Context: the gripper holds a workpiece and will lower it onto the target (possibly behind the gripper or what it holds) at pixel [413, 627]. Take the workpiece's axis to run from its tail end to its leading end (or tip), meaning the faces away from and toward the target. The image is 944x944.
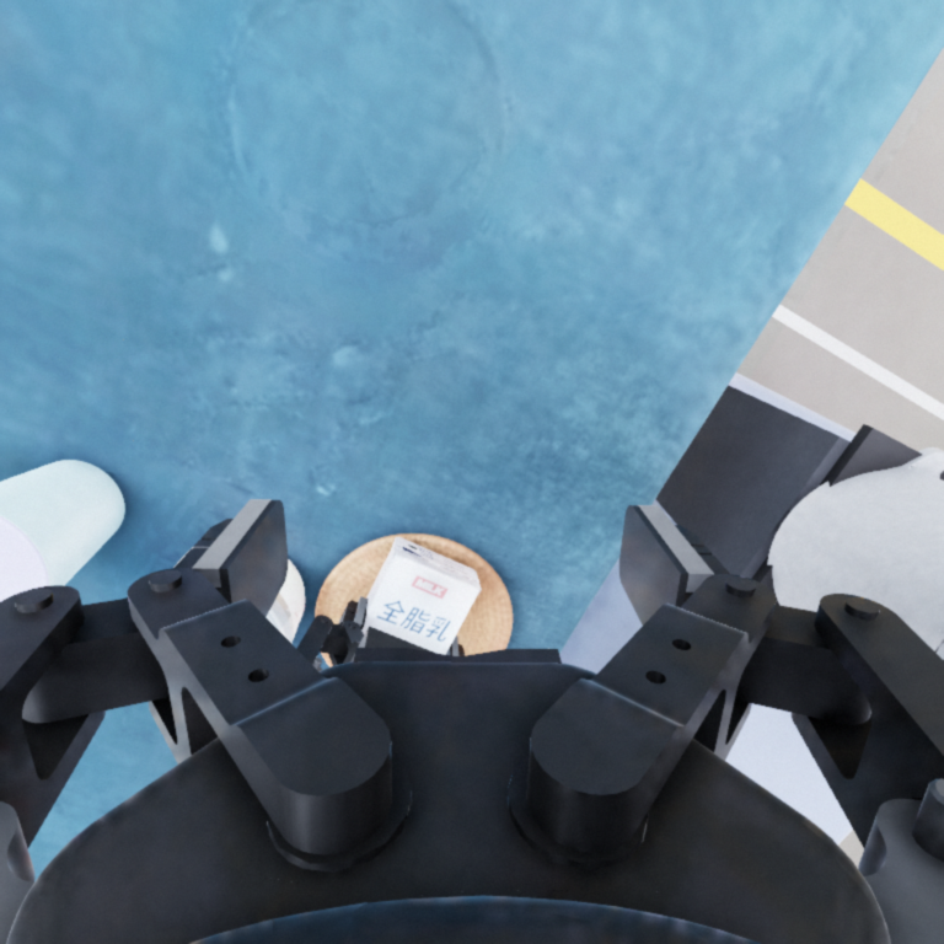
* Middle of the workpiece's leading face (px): [405, 613]
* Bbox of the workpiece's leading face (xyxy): [337, 535, 474, 686]
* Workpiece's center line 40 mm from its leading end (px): [404, 639]
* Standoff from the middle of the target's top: 0.9 cm
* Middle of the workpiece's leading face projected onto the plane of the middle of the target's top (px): [406, 606]
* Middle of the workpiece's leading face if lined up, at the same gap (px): [412, 634]
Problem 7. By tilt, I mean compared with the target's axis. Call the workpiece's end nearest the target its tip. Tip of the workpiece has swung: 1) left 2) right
1
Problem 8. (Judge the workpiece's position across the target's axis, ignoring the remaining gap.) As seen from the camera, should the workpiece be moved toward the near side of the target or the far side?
far
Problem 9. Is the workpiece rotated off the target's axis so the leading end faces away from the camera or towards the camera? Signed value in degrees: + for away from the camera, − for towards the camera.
8
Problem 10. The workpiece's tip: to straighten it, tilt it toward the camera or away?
Toward, by 8°.
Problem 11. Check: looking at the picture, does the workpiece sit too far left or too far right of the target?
Too far left
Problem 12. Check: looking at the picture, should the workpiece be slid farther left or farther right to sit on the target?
Farther right
